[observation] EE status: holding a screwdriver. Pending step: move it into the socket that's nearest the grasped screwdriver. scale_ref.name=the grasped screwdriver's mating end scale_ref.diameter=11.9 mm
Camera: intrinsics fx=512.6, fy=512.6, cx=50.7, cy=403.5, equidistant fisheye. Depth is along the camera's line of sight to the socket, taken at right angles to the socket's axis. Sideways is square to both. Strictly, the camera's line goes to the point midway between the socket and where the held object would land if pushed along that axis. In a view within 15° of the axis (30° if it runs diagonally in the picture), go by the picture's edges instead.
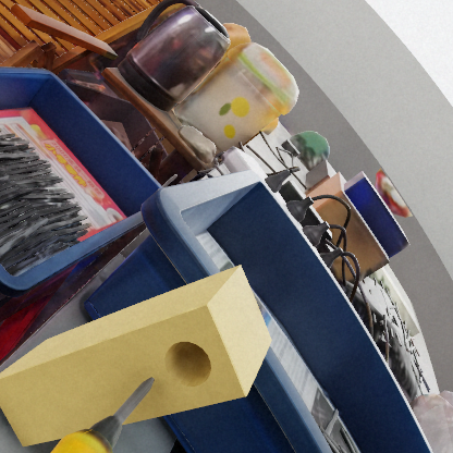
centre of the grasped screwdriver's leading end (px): (152, 379)
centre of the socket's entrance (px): (187, 364)
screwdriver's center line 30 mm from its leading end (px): (107, 431)
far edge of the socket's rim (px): (174, 380)
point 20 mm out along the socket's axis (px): (163, 395)
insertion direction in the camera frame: [0.52, -0.48, 0.71]
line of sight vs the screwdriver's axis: 36°
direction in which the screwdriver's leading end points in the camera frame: [0.53, -0.48, 0.70]
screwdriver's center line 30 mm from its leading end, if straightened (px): (108, 430)
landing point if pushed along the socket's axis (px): (156, 374)
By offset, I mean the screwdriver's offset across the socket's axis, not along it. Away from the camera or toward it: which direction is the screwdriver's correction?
Toward the camera.
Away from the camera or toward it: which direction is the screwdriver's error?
Away from the camera.
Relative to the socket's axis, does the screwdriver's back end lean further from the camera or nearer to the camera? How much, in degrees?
further, 1°
